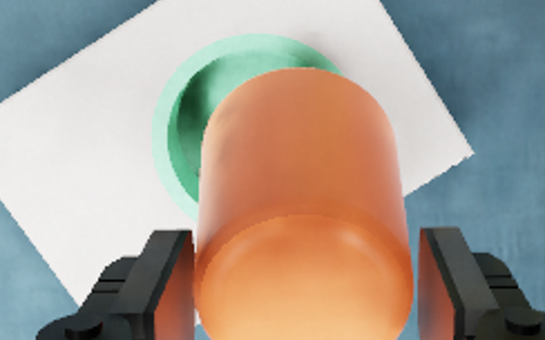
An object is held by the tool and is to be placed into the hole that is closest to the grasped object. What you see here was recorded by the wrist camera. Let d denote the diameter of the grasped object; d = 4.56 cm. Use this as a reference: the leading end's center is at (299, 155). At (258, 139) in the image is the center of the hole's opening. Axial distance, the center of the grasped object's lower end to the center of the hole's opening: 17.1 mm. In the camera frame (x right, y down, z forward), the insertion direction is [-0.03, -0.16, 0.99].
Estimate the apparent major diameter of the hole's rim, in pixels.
182 px

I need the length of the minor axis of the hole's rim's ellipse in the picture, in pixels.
176 px

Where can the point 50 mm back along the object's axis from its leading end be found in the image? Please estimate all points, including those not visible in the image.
(297, 292)

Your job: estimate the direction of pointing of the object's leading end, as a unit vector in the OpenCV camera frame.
[-0.03, -0.41, 0.91]

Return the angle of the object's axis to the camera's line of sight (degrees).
29.5°

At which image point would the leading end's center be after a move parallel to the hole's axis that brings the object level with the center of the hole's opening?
(300, 138)

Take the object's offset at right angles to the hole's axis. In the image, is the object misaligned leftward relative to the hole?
No

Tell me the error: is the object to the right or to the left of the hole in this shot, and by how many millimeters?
To the right, 11 millimeters

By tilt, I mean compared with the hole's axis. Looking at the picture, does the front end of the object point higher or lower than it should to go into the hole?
higher

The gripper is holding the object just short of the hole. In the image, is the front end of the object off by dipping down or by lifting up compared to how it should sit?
up

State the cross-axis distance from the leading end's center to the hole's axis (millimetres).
11 mm
